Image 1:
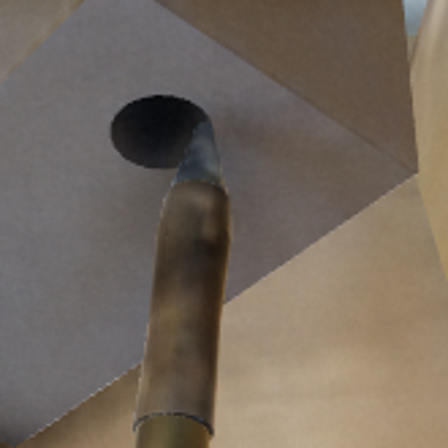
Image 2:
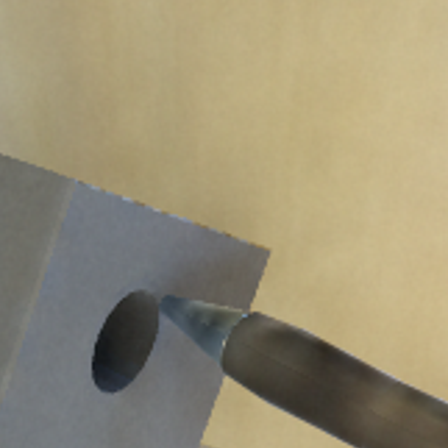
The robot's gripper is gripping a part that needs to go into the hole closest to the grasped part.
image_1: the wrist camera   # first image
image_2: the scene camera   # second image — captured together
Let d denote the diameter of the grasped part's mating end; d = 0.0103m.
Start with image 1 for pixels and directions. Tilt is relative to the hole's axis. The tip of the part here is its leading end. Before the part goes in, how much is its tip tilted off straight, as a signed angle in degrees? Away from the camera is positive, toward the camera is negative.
-2°
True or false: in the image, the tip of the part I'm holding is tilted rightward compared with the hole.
True
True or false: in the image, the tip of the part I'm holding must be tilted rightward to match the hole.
False
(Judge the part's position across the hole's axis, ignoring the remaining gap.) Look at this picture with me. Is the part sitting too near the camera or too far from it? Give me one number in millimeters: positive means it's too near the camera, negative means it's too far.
+3.5 mm
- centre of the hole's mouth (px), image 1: (161, 133)
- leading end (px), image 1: (204, 126)
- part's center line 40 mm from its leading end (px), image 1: (182, 367)
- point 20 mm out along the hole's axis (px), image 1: (160, 243)
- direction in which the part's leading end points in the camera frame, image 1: [0.09, -0.91, 0.41]
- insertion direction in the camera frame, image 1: [0.01, -0.89, 0.45]
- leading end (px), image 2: (164, 302)
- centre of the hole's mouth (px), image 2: (126, 342)
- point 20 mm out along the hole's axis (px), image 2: (253, 397)
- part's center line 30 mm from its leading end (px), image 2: (355, 401)
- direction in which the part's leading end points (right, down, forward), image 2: [-0.74, -0.43, 0.52]
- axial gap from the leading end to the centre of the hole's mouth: 2.0 mm
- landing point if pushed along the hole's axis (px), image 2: (152, 297)
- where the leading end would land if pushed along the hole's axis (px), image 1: (204, 116)
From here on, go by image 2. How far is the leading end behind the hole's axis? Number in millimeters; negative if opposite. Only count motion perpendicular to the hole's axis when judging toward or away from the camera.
+1.6
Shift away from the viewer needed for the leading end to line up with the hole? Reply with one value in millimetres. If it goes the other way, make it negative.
-1.6
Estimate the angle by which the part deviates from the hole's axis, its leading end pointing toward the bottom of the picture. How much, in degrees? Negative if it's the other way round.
-5
